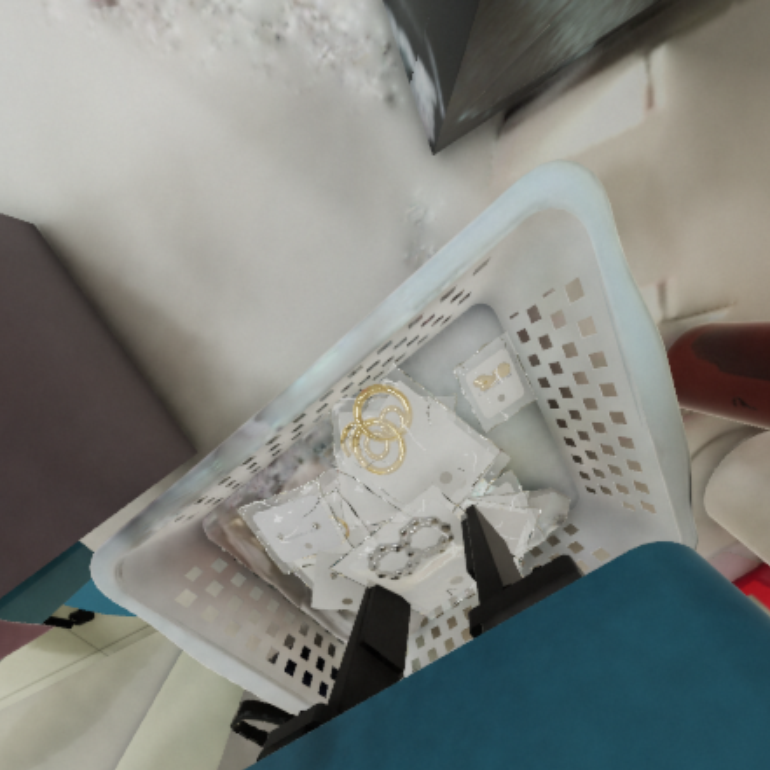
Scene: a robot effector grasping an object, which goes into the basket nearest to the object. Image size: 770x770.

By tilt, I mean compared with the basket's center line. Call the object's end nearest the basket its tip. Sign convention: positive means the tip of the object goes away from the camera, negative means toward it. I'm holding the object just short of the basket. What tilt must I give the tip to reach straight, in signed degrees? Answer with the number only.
16
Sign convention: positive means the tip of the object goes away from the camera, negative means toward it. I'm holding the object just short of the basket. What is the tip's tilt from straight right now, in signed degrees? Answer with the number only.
-16
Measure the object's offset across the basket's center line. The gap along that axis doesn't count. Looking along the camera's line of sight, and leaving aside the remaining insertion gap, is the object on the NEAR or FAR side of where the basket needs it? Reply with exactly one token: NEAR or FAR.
NEAR
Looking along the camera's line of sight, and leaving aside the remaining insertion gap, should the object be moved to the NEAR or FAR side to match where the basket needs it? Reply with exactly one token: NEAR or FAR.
FAR
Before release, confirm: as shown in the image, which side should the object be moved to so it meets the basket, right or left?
Left
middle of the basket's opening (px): (430, 567)
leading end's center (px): (435, 565)
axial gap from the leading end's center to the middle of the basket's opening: 13.5 mm
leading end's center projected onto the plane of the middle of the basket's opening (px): (430, 550)
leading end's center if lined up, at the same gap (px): (434, 583)
